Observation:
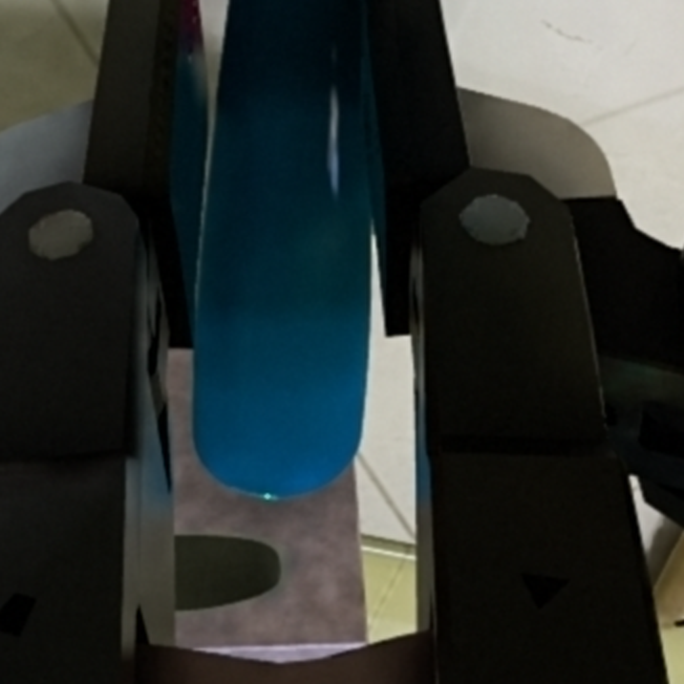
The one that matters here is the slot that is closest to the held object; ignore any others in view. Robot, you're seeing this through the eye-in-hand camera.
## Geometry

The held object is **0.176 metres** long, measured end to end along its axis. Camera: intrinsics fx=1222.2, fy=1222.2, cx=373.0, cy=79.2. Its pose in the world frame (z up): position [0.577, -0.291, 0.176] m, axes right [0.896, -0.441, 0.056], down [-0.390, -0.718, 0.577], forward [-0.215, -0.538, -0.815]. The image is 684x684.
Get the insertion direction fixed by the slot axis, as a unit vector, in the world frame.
[-0.51, -0.86, 0.00]

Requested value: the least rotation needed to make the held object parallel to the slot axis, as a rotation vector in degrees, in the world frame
[3, -2, 0]

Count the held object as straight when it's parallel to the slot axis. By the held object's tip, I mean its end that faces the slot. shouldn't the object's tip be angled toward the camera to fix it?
no

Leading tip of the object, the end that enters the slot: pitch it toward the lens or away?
Away

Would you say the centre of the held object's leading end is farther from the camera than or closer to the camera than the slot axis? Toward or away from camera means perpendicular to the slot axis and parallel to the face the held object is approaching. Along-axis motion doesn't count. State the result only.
Farther

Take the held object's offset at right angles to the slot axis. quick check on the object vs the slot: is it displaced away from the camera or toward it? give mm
away from the camera, 4 mm
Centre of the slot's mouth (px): x=183, y=571
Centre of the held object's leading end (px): x=276, y=488
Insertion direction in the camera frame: [-0.07, 0.82, 0.57]
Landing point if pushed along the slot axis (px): x=273, y=543
